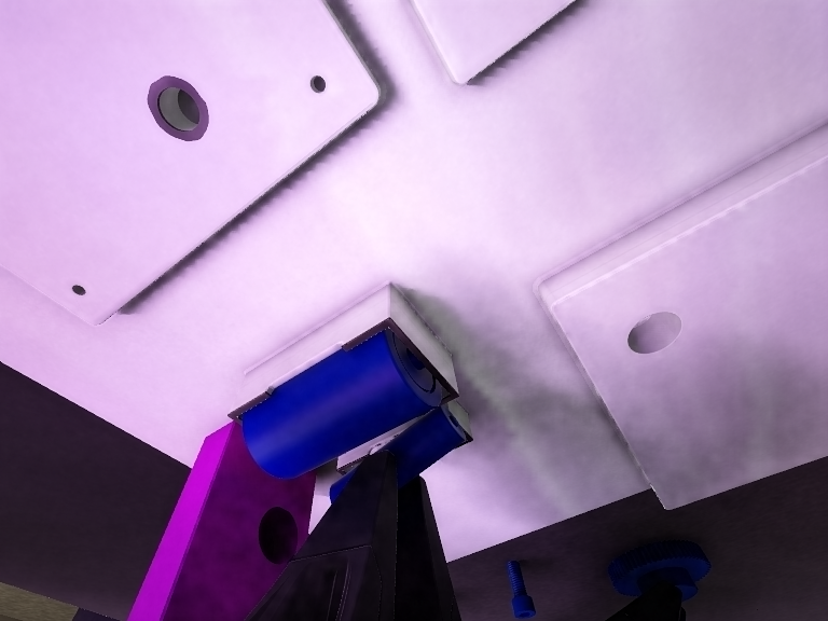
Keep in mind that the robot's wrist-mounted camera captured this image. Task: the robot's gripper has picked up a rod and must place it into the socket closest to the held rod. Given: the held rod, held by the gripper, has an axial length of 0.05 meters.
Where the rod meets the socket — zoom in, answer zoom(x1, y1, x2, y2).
zoom(230, 350, 500, 620)
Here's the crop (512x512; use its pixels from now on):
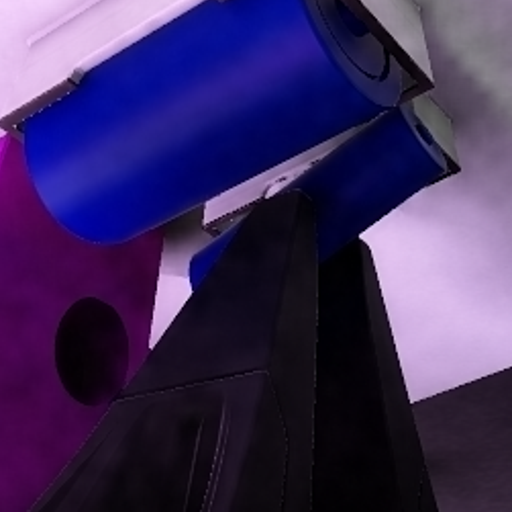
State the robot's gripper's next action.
Swing the rod's tail end 10.6° toward the bottom of the picture and 8.0° toward the viewer, pivoting on its leading end. Then slide it straight in.
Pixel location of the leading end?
(212, 291)
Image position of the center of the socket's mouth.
(93, 349)
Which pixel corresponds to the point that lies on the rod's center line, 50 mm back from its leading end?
(425, 132)
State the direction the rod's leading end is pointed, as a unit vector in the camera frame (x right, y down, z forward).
[-0.78, 0.61, 0.09]
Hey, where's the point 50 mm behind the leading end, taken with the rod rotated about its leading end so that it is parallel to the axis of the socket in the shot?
(442, 184)
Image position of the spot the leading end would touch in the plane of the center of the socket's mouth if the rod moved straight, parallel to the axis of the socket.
(94, 346)
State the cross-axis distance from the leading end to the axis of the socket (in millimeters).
0.6 mm
